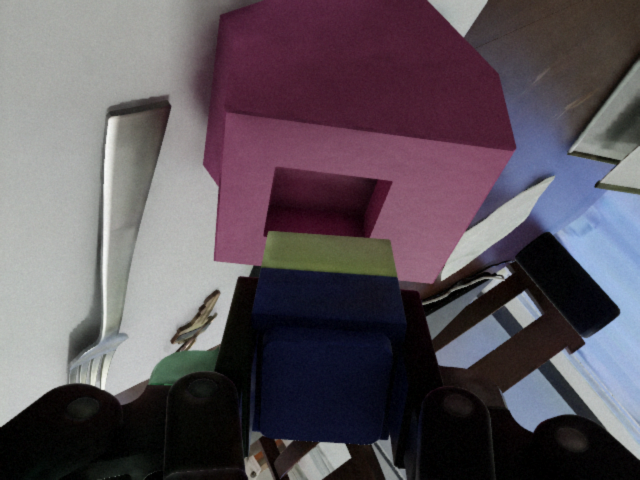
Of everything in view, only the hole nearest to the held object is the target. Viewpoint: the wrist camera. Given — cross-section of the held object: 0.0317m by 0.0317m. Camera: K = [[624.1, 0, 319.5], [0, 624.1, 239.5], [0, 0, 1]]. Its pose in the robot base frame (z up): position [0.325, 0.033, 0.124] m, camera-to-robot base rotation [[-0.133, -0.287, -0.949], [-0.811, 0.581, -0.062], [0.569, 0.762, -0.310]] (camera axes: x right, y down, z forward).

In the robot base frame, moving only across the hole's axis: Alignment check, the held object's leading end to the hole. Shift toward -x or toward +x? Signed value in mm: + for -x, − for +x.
-0.1
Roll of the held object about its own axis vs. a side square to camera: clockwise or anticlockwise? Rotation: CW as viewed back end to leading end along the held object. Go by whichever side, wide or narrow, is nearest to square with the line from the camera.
clockwise
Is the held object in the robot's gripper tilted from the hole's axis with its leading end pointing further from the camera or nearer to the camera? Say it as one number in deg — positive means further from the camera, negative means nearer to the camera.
+28
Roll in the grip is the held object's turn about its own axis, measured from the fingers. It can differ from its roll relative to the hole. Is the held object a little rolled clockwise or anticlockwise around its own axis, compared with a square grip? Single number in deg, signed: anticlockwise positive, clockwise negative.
+1
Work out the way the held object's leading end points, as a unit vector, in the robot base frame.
[-0.72, -0.32, -0.61]
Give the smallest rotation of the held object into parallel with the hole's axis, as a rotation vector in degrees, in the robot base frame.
[-3, -23, 16]
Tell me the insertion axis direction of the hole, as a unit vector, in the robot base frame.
[-0.32, -0.52, -0.79]
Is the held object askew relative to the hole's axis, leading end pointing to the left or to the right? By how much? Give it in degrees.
0°
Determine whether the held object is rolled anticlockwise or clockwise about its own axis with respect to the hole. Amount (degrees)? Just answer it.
6° anticlockwise
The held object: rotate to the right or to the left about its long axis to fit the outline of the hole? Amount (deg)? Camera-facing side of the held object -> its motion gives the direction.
6° right
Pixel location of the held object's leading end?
[324, 287]
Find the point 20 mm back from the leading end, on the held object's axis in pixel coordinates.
[324, 329]
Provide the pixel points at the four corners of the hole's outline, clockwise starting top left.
[275, 166], [393, 181], [365, 247], [263, 236]
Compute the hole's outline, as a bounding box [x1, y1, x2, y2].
[263, 166, 393, 247]
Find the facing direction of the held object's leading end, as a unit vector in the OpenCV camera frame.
[0.01, -0.44, 0.90]
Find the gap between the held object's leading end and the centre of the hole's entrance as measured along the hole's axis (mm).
26.3
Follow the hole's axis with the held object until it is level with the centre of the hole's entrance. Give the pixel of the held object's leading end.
[325, 210]
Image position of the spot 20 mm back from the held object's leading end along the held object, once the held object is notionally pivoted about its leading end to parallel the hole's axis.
[324, 355]
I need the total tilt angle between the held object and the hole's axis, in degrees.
28
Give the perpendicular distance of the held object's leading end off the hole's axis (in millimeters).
0.3
